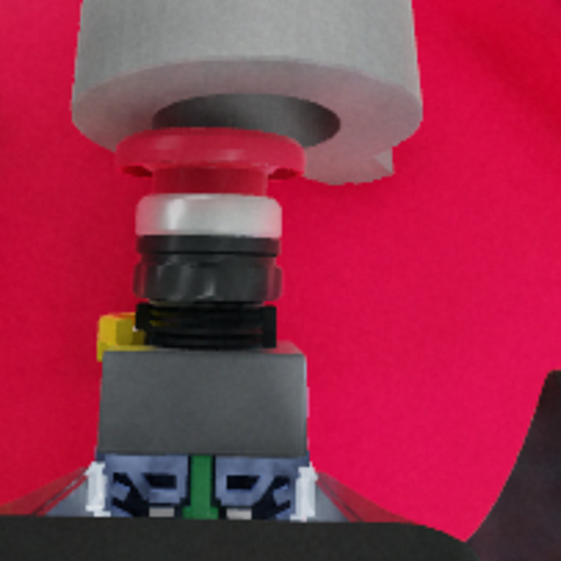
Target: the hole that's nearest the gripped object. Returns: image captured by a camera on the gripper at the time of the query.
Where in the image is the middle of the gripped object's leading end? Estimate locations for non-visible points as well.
(210, 134)
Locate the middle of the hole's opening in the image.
(245, 127)
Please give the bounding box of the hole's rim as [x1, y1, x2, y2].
[151, 92, 341, 154]
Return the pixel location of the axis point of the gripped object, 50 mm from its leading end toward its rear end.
(204, 398)
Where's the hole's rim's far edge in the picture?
(243, 154)
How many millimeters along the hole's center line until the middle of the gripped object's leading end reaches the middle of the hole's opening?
3.4 mm
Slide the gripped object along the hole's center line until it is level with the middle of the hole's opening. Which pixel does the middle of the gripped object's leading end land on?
(211, 118)
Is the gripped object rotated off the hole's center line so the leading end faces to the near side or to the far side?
Near side
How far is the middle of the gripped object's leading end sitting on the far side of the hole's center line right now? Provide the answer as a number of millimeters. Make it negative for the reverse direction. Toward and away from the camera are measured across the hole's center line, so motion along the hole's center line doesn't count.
-5.0
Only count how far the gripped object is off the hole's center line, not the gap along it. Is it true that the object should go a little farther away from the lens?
Yes
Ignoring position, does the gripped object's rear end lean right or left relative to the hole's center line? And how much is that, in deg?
0 degrees
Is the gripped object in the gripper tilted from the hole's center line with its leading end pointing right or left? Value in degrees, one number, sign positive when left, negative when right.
0
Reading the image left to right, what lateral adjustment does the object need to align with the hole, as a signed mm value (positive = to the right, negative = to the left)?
+7.4 mm
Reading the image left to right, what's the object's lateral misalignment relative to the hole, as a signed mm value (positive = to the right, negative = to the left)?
-7.4 mm
